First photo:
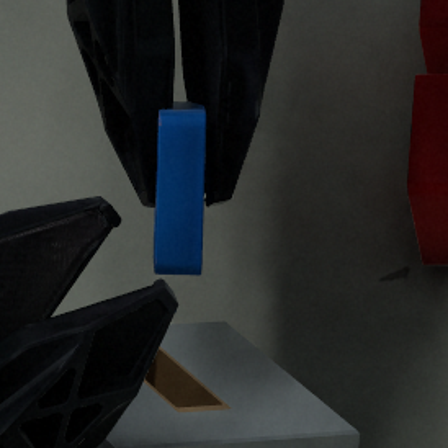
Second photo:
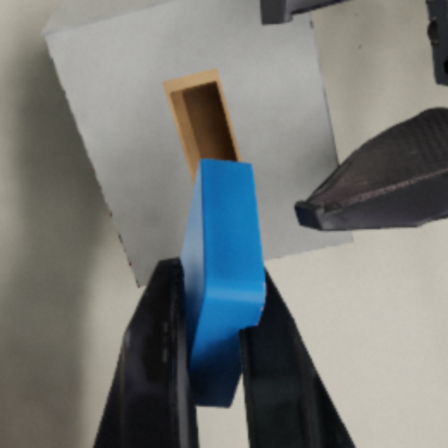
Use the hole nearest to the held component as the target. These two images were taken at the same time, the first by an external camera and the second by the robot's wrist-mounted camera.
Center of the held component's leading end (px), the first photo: [176, 267]
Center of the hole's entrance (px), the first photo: [167, 377]
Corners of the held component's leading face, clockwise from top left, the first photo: [152, 258], [198, 259], [201, 277], [154, 275]
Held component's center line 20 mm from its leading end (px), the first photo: [179, 167]
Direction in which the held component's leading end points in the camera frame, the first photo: [-0.03, 0.99, 0.11]
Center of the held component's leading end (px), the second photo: [212, 219]
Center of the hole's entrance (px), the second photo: [212, 156]
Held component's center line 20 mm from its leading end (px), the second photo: [215, 300]
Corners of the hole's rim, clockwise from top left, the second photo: [169, 92], [216, 80], [252, 214], [208, 223]
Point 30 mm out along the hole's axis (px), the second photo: [214, 230]
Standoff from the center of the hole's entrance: 22.5 mm
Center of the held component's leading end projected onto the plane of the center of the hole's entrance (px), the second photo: [211, 165]
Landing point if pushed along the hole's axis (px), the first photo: [167, 373]
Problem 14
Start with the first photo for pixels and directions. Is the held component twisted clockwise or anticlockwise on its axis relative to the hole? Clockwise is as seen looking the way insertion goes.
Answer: Clockwise
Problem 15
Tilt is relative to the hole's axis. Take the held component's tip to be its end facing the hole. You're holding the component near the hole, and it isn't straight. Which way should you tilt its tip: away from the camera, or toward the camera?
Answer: away
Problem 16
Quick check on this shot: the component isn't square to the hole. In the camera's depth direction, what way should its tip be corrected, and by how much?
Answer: Away from the camera, 12°
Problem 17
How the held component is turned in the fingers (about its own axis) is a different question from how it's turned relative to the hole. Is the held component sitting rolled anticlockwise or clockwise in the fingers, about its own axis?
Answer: Clockwise
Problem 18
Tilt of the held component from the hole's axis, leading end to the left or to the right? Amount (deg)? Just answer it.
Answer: 3° right
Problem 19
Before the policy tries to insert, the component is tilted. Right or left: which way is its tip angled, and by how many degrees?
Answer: Right, 3 degrees
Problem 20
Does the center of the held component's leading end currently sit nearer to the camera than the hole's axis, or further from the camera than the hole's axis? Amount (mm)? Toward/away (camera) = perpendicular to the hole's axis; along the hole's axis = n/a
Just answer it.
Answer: 2.3 mm further
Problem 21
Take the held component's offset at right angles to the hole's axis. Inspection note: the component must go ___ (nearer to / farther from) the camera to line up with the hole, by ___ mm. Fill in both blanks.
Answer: Nearer to, 2.3 mm
